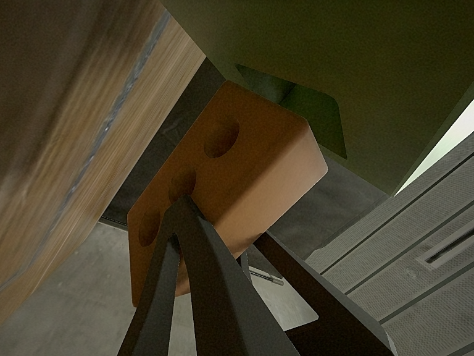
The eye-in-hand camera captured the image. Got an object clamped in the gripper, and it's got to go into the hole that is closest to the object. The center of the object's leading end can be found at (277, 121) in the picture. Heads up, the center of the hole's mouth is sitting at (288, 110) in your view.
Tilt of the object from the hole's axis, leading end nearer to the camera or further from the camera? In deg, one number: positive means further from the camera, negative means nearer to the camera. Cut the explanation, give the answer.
0
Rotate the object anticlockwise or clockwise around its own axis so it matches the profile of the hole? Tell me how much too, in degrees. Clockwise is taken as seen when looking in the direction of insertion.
clockwise, 1 degree
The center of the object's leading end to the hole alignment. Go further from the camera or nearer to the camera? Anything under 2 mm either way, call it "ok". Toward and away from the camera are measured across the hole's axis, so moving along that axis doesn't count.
further
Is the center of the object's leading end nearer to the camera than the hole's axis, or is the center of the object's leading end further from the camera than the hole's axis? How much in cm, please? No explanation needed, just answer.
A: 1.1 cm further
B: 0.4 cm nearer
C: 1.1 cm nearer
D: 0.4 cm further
B
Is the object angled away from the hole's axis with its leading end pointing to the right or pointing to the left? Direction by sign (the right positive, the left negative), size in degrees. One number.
1
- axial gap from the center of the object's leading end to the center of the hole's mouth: 0.8 cm
